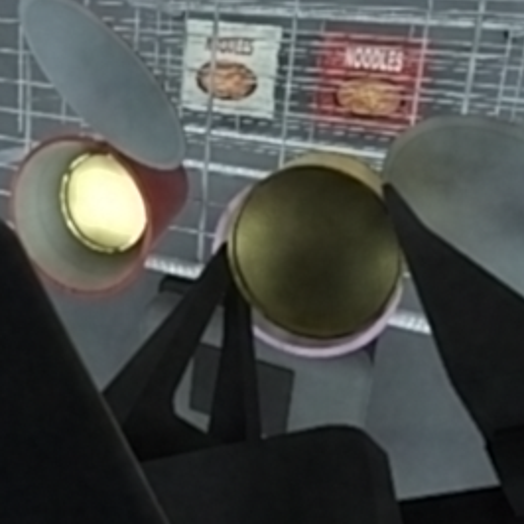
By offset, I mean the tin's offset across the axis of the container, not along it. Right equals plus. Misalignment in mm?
3.2 mm
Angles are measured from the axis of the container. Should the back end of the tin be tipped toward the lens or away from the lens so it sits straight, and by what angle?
Away from the lens, 4°
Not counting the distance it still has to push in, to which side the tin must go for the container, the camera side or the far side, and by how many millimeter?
To the far side, 30.9 mm.
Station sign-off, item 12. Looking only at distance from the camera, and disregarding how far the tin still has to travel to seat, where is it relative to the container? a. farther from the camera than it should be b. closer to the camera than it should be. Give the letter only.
b
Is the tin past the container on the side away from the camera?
No
